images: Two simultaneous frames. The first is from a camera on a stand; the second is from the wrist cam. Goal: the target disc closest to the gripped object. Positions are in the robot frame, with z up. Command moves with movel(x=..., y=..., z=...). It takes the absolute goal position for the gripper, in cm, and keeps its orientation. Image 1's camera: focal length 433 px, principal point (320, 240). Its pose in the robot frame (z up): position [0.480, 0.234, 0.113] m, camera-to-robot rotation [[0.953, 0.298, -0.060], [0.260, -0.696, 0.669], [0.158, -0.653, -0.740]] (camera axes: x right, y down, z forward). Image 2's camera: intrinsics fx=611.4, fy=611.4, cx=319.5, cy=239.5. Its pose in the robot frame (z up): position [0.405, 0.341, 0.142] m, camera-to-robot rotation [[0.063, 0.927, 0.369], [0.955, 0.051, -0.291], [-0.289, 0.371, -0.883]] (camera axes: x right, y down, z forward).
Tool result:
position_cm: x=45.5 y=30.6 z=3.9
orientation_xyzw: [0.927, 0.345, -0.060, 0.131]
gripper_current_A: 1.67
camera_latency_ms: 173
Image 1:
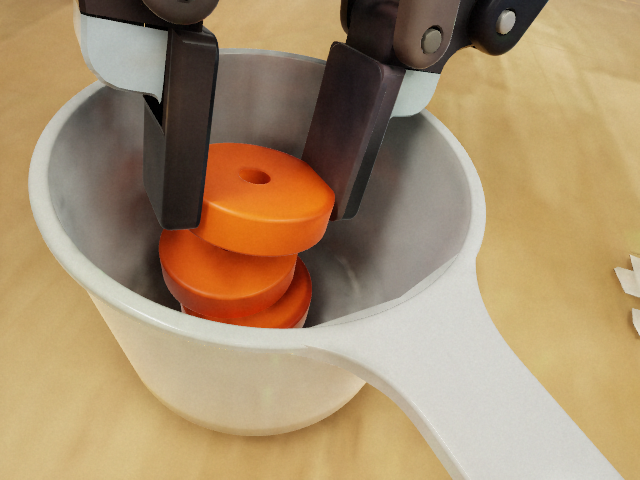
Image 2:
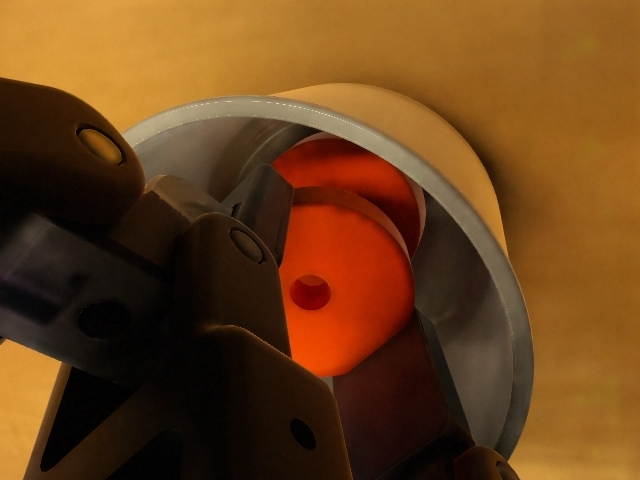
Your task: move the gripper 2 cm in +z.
movel(x=45.5, y=30.6, z=5.9)
